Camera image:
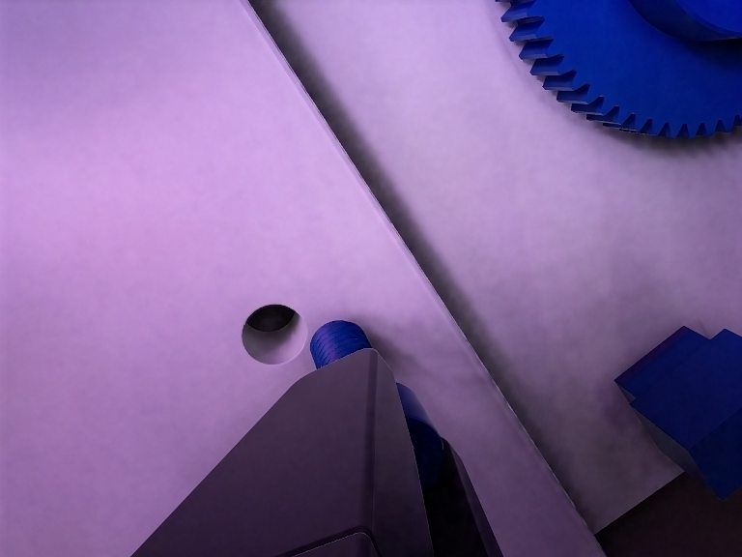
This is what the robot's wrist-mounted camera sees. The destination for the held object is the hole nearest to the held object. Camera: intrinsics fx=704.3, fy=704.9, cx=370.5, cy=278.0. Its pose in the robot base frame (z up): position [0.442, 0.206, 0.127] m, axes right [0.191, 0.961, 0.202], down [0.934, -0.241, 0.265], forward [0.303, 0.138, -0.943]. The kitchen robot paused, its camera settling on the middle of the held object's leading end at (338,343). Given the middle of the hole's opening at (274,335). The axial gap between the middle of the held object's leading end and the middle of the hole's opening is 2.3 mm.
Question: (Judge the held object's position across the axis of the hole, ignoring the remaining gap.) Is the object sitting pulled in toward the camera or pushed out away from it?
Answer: Pushed out away from the camera, 3 mm.
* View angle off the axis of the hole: 20 deg

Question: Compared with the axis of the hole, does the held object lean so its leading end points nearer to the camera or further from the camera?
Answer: Nearer
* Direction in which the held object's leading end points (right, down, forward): [-0.25, -0.38, 0.89]
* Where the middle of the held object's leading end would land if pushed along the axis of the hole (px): (335,338)

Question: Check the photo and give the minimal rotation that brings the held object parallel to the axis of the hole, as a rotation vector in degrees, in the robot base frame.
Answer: [2, -7, 0]

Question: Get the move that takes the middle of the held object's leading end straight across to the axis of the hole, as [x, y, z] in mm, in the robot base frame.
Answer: [-2.8, -8.4, 0.0]
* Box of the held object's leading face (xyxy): [309, 318, 366, 368]

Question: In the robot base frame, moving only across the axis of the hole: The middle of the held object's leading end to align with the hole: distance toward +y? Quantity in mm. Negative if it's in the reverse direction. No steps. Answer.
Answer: -8
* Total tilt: 8 deg
